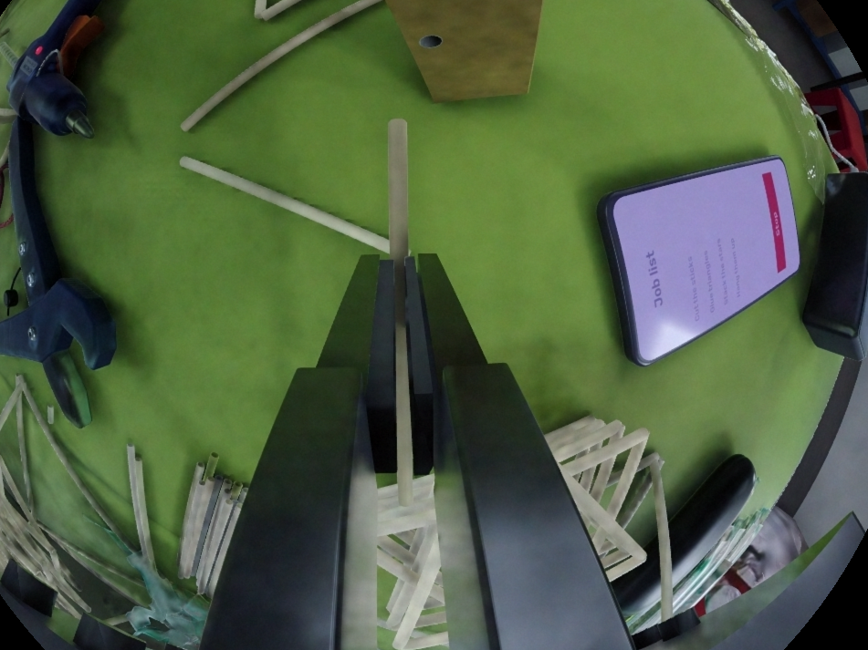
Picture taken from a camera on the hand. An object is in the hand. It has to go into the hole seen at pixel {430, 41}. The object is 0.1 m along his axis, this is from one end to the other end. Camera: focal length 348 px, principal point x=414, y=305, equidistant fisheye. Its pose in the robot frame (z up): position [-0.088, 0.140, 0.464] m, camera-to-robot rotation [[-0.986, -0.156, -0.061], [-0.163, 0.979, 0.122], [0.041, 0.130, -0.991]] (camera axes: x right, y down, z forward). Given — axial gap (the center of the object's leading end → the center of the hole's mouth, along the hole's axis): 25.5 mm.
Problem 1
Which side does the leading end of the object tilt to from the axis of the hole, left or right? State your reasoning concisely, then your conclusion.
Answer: Leading end at x=397, y=120
50 mm back along its center line: x=400, y=340
If it were straight, that would be at x=419, y=343
The difference has a component of 19.5 px left
At about 4.44 px/mm, that's 19.5 / 4.44 = 4.4 mm
Its back end leans asin(4.4 / 50) = 5° that way, so its leading end points right
Final answer: right
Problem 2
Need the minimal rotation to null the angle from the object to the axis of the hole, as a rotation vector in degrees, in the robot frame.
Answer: [3, 1, 5]
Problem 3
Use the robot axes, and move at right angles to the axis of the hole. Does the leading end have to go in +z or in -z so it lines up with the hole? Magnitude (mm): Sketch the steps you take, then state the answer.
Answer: Move right ≈ 10.2 mm, along [-0.96, -0.26, 0.10]
Move away from the camera ≈ 6.0 mm, along [-0.10, -0.03, -0.99]
z: 10.2 × 0.1 + 6.0 × -0.99 = -4.9 mm
Final answer: -z, 4.9 mm
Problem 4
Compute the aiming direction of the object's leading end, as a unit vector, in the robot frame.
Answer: [0.18, -0.98, 0.06]
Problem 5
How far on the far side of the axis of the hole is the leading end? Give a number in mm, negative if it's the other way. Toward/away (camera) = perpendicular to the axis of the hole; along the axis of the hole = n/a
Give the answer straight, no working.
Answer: -6.0
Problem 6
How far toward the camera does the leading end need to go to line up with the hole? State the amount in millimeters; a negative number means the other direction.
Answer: -6.0
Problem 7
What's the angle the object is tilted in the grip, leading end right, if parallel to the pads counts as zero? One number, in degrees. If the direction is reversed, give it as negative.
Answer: 0
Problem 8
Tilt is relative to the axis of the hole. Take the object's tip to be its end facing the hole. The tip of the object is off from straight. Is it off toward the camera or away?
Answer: toward
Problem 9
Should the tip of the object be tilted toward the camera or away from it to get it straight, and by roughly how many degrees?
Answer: Away from the camera, 3°
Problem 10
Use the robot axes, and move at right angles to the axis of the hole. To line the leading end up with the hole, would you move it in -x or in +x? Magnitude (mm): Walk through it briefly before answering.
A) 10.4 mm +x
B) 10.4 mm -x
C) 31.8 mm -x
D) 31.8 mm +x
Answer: Move right ≈ 10.2 mm, along [-0.96, -0.26, 0.10]
Move away from the camera ≈ 6.0 mm, along [-0.10, -0.03, -0.99]
x: 10.2 × -0.96 + 6.0 × -0.1 = -10.4 mm
Final answer: B
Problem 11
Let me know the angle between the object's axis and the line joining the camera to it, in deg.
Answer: 71 deg
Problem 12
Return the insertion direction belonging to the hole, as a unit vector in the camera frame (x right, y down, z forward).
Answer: [-0.10, -0.99, -0.13]
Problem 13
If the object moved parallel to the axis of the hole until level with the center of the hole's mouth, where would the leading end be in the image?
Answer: x=388, y=33
